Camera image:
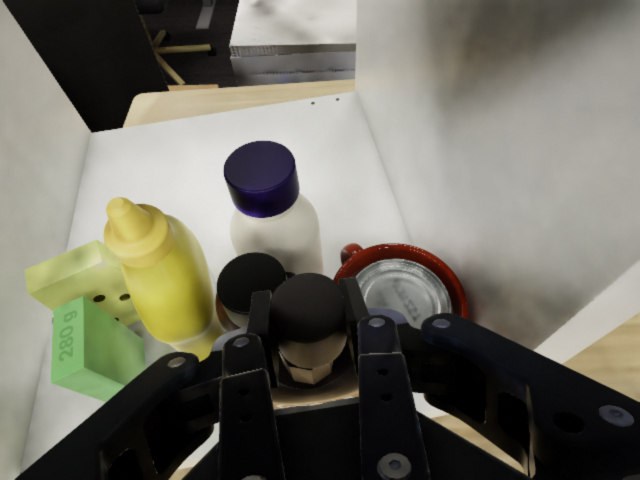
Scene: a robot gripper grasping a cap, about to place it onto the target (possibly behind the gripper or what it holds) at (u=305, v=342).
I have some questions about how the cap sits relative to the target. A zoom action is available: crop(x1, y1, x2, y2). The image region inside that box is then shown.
crop(240, 280, 360, 400)
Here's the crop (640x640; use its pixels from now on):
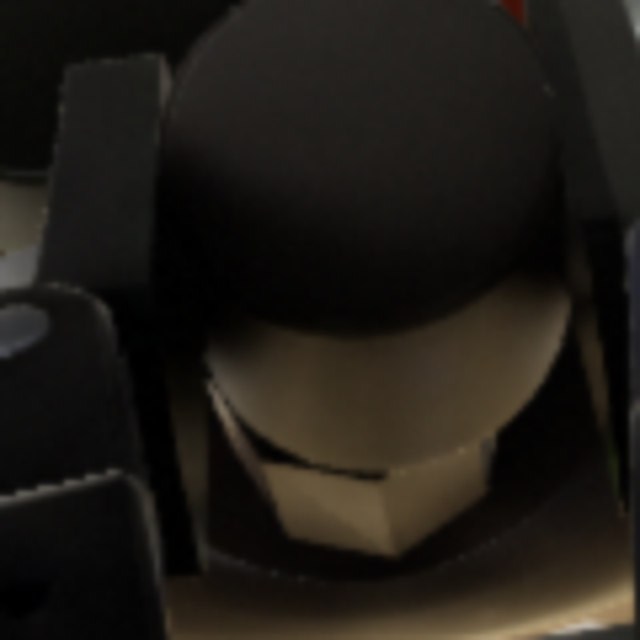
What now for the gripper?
Swing the cap's rear end 4 degrees nearer to the camera, pivoting on its bottom. Shift the cap 3.4 mm to the left. Then push it straight on.
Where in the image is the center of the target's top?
(350, 331)
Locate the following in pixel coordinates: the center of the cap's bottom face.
(383, 286)
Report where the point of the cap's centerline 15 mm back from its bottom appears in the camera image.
(370, 200)
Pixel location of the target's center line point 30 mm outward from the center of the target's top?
(316, 185)
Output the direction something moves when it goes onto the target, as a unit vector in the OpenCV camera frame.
[0.05, 0.56, 0.83]
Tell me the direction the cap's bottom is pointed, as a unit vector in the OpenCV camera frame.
[0.05, 0.61, 0.79]
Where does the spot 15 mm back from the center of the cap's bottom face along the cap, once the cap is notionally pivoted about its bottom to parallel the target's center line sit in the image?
(369, 212)
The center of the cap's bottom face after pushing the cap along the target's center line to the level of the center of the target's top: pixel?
(390, 326)
